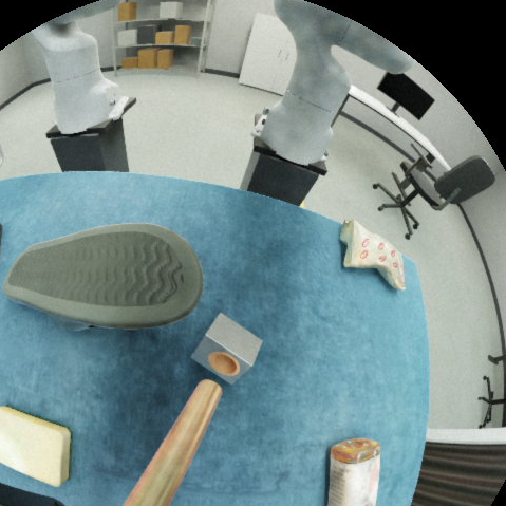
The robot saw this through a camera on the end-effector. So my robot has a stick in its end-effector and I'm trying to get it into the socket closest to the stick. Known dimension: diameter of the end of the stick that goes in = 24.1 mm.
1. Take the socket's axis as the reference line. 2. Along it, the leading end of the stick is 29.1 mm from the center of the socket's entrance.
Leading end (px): (210, 388)
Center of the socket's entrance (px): (223, 364)
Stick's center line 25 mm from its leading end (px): (200, 408)
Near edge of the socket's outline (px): (227, 356)
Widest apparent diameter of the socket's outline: 27 px
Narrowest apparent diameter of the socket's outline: 17 px
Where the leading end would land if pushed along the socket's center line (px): (222, 366)
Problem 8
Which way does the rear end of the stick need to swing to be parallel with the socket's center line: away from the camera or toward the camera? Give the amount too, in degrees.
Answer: Away, 12°
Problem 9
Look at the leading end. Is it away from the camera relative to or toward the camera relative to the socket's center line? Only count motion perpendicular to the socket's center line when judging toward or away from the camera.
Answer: Away
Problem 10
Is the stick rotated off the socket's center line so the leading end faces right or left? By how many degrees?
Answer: Left, 2°
